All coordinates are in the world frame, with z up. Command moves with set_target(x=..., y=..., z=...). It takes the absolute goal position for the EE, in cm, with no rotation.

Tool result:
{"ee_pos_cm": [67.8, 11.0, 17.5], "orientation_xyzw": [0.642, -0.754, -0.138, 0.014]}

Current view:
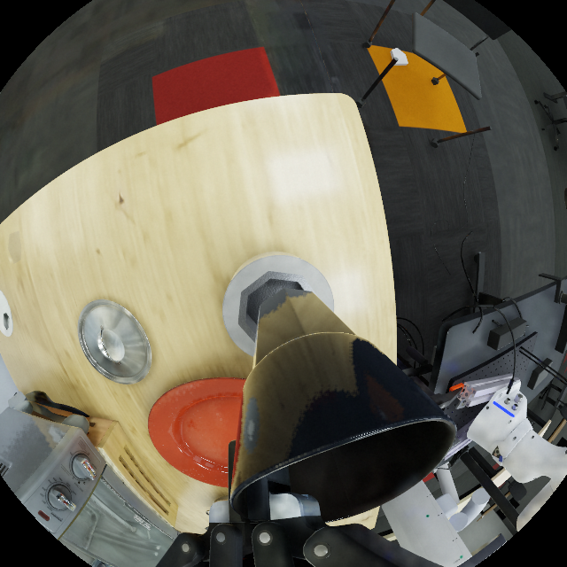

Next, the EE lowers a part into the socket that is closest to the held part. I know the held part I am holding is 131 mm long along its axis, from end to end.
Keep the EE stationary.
set_target(x=67.8, y=11.0, z=17.5)
